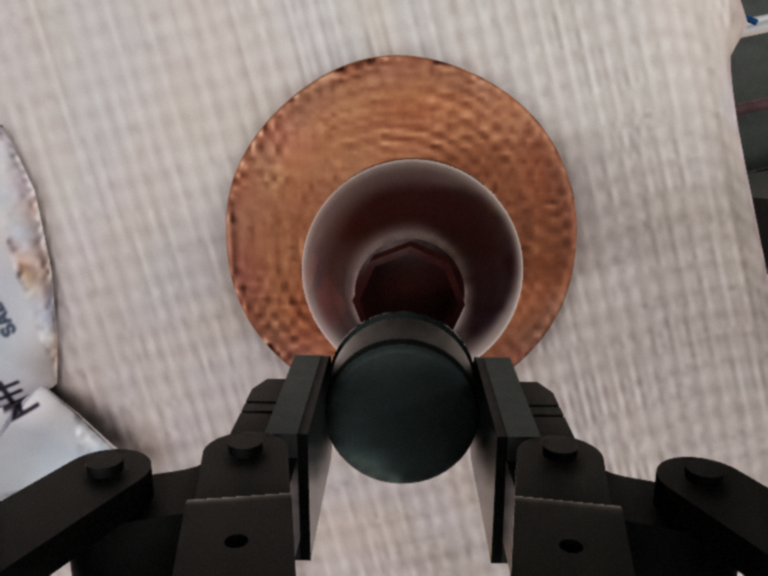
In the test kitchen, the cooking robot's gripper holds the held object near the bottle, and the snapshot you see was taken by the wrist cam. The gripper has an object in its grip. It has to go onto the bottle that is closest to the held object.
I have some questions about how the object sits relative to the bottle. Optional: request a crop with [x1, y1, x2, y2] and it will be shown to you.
[160, 136, 600, 576]
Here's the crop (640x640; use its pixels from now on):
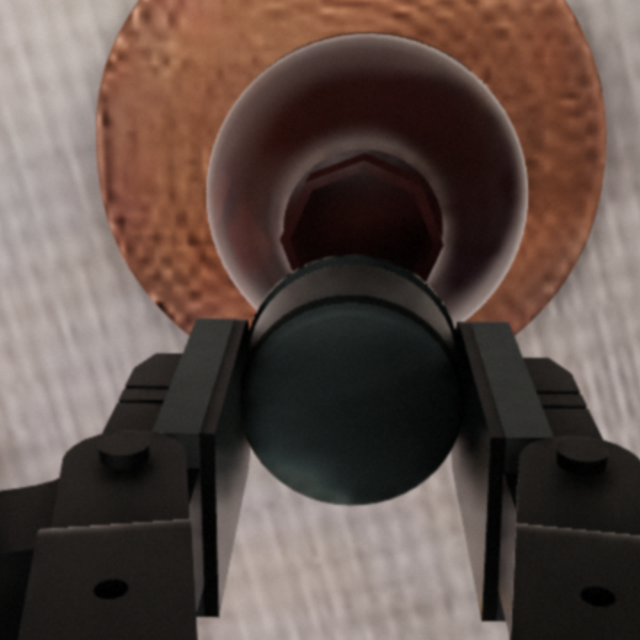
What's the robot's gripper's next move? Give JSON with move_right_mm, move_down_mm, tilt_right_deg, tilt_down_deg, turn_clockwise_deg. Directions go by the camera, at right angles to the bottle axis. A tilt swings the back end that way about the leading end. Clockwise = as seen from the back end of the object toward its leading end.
{"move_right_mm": 1.0, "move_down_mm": -14.7, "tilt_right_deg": -1, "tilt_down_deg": -7, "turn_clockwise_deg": 0}
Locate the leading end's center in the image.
(352, 355)
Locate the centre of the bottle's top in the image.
(361, 241)
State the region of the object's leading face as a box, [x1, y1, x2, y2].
[247, 254, 458, 452]
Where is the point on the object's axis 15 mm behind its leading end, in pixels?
(351, 398)
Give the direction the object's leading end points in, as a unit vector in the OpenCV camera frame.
[0.03, -0.26, 0.97]
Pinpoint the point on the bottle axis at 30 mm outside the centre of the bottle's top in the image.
(357, 281)
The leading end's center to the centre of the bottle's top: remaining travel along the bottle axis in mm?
Can't tell exactly from nearly end-on: about 5 to 23 mm. A look from the side would settle it.
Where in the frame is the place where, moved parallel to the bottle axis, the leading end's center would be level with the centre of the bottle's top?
(353, 339)
